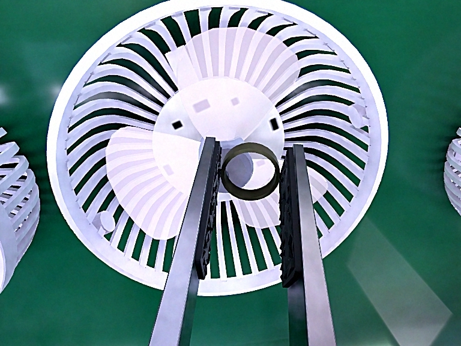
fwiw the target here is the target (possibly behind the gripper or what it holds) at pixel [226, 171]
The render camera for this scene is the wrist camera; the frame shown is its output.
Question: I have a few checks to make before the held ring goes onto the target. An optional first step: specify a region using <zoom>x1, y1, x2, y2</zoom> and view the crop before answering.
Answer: <zoom>180, 80, 350, 250</zoom>
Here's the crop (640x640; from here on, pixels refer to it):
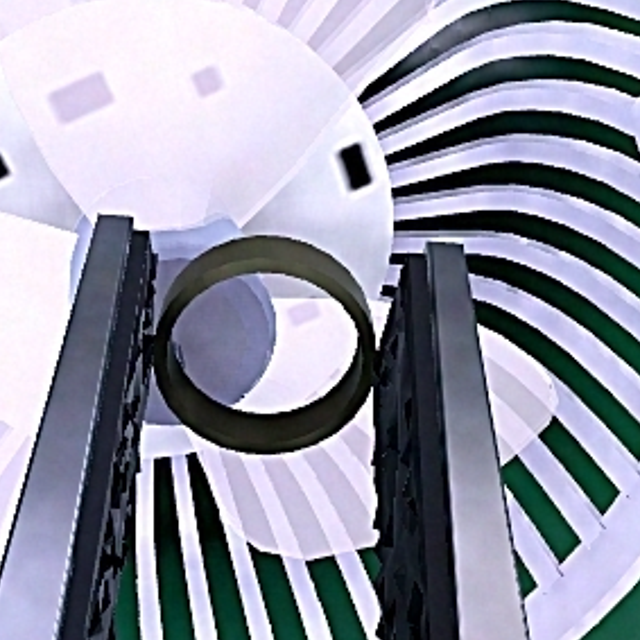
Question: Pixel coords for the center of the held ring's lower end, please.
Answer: (264, 334)
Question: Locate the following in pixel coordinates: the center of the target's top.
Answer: (176, 345)
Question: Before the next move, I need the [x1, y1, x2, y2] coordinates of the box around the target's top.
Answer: [77, 252, 274, 429]
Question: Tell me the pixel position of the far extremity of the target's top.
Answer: (203, 424)
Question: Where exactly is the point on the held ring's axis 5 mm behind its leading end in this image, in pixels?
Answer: (264, 352)
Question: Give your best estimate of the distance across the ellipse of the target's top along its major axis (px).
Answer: 201 px
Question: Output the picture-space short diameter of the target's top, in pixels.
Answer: 174 px
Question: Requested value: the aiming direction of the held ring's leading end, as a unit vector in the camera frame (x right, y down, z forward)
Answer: [0.08, -0.48, 0.87]
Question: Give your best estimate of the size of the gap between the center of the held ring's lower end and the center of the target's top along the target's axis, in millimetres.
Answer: 10.2 mm
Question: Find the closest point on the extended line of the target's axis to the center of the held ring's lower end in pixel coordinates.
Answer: (184, 381)
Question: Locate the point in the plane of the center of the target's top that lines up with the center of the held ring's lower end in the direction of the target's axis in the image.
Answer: (250, 301)
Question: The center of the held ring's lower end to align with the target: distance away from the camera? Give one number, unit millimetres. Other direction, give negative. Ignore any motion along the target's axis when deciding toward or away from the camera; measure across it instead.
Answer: +3.3
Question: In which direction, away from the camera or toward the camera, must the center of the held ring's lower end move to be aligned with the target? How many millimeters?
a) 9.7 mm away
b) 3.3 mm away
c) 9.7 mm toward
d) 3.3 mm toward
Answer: b
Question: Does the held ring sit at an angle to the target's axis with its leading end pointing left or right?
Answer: Right
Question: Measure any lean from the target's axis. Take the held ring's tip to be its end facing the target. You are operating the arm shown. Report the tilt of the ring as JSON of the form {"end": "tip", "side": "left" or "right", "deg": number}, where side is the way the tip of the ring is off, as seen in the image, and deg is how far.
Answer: {"end": "tip", "side": "right", "deg": 10.8}
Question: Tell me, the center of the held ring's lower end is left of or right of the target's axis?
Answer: Right
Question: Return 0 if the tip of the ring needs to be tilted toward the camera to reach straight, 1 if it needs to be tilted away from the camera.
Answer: 0
